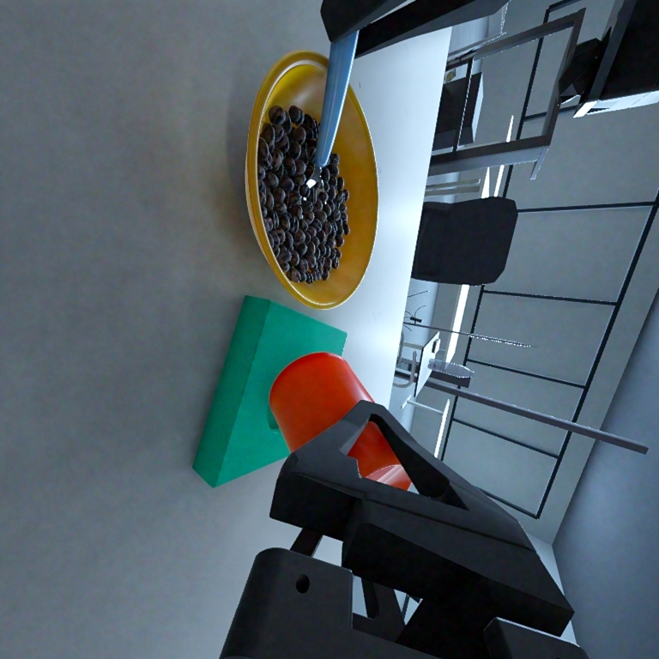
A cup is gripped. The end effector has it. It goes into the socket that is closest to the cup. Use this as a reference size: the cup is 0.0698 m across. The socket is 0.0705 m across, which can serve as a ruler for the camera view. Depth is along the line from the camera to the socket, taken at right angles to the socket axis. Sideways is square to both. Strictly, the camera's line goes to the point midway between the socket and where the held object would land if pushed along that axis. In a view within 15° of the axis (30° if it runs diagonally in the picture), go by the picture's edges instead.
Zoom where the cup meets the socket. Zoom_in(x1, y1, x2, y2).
zoom_in(190, 250, 470, 530)
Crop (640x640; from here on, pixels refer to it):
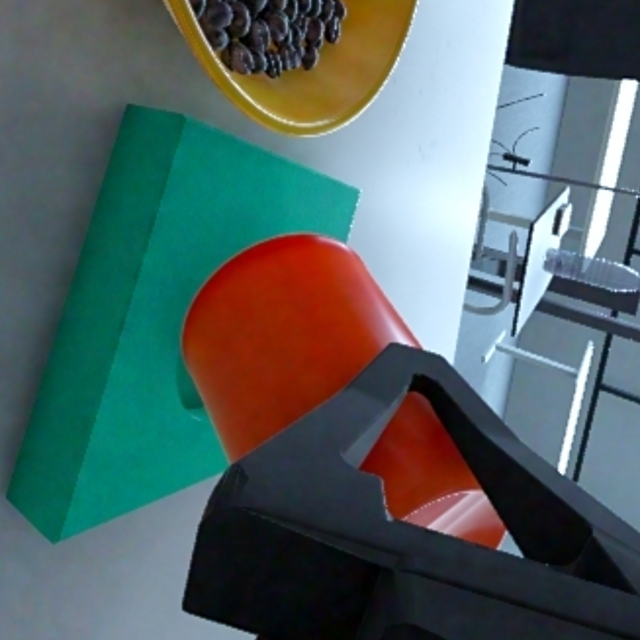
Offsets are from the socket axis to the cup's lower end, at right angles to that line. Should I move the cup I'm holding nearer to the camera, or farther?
I should move it farther.
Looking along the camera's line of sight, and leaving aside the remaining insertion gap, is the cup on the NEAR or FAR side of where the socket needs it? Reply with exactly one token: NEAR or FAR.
NEAR
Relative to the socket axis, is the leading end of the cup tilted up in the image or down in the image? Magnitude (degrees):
up, 25°
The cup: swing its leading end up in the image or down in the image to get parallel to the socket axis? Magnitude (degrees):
down, 25°
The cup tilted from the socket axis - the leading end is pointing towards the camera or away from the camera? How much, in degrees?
away, 21°
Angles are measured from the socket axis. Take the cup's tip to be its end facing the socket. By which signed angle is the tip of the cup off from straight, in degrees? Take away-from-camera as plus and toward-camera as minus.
+21°
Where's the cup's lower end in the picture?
(282, 321)
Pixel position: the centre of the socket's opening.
(244, 333)
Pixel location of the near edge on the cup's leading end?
(214, 270)
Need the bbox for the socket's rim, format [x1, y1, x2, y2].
[176, 248, 296, 421]
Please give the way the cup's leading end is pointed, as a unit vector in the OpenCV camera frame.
[-0.40, -0.39, 0.83]
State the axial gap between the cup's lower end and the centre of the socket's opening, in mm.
26.9 mm
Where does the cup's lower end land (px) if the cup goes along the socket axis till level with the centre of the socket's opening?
(226, 296)
